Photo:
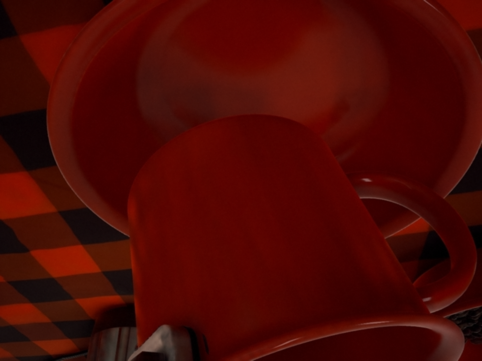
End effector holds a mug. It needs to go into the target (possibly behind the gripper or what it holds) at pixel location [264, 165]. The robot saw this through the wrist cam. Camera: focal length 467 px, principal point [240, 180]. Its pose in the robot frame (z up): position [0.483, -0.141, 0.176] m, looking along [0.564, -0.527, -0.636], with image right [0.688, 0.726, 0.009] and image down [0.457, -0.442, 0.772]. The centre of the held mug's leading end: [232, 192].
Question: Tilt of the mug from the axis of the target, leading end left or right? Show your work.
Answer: Leading end at [232, 192]
50 mm back along its center line: [270, 309]
If it were straight, that would be at [232, 318]
The difference has a component of 38.5 px right
At about 3.21 px/mm, that's 38.5 / 3.21 = 12.0 mm
Its tail end leans asin(12.0 / 50) = 14° that way, so its leading end points left
Answer: left
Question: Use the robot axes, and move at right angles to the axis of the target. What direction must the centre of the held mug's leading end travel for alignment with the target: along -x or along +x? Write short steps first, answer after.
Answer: Move right ≈ 12.5 mm, along [0.67, 0.75, 0.00]
Move to the far side ≈ -2.7 mm, along [0.75, -0.67, 0.00]
x: 12.5 × 0.67 + -2.7 × 0.75 = 6.4 mm
Answer: +x
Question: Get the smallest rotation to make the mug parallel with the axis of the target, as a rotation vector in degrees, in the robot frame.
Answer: [12, -7, 0]
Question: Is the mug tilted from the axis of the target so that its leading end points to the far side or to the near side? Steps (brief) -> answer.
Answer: If it were straight, the mug would be seen about 52° from end-on
It's seen about 50° from end-on
Its tail end leans 52 - 50 = 2° to the near side, so its leading end points to the far side
Answer: far side
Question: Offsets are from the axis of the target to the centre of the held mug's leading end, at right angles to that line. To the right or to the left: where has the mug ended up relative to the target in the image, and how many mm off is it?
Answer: To the left, 12.5 mm
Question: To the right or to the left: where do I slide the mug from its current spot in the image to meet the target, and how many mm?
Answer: To the right, 12.5 mm
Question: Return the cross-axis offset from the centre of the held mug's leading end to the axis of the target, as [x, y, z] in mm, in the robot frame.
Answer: [6.3, 11.2, 0.0]
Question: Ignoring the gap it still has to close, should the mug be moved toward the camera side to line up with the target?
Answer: Yes
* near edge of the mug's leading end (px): [226, 113]
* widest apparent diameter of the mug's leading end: 204 px
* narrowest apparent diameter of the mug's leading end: 133 px
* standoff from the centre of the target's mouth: 10.9 mm
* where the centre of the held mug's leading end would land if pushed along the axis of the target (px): [232, 170]
